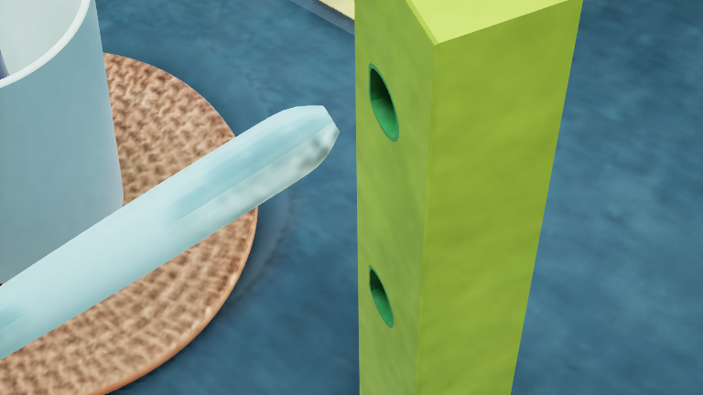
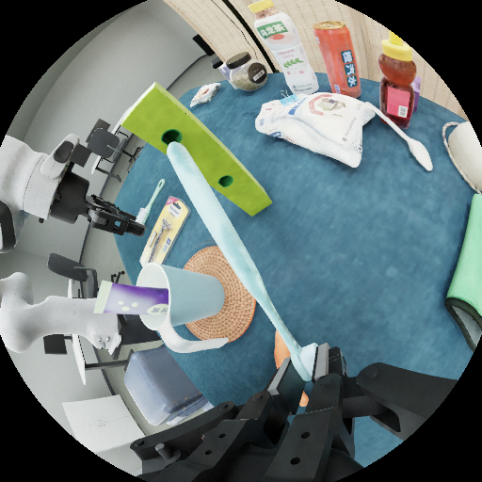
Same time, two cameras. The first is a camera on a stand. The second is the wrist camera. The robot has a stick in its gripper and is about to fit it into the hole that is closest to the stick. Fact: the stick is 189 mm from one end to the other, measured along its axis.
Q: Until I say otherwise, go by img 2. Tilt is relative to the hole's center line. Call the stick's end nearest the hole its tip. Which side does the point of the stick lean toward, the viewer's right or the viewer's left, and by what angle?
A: The viewer's left, 12.7°
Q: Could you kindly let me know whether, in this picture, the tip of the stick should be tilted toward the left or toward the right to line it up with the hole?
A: The tip should be tilted toward the right.
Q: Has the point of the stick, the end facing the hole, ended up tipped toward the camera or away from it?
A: Toward the camera
